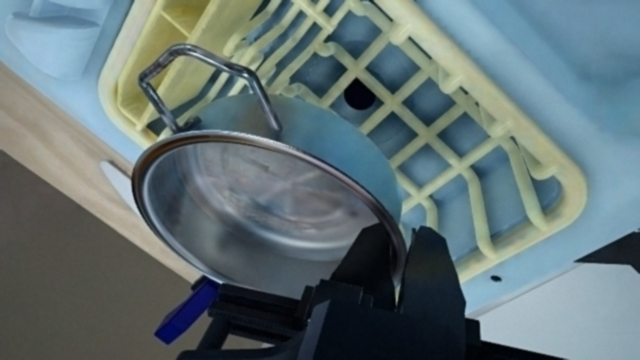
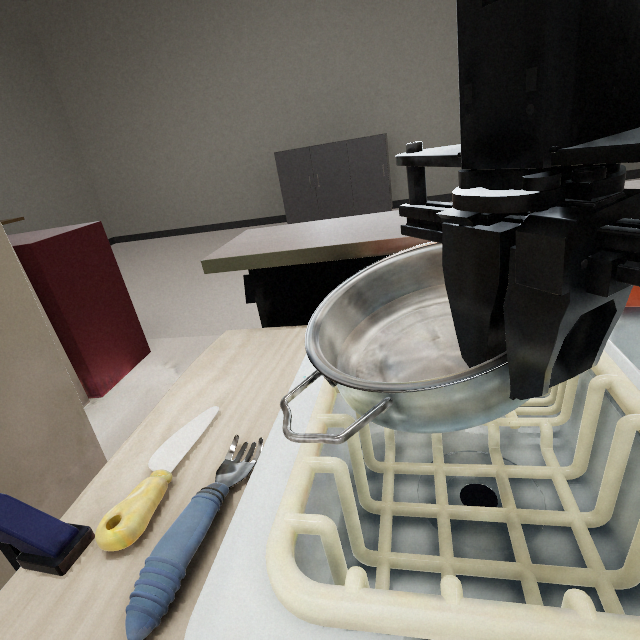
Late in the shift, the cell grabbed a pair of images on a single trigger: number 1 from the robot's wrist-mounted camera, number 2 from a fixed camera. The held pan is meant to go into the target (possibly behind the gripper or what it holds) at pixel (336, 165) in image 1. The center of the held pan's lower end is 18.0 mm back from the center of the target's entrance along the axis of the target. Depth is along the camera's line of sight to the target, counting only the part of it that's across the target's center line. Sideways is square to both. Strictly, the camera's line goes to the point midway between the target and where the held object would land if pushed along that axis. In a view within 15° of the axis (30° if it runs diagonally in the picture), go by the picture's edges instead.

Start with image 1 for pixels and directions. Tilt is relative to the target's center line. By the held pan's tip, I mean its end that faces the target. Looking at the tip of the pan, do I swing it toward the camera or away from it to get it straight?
Away
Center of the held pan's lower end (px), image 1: (289, 180)
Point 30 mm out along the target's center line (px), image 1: (319, 205)
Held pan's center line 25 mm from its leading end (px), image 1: (269, 230)
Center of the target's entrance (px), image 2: (466, 406)
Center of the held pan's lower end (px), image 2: (439, 354)
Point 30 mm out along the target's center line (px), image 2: (465, 343)
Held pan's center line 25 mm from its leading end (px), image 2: (425, 307)
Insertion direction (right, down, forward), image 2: [0.16, 0.90, 0.41]
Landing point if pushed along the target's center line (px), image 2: (441, 389)
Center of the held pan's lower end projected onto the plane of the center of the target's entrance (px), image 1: (302, 159)
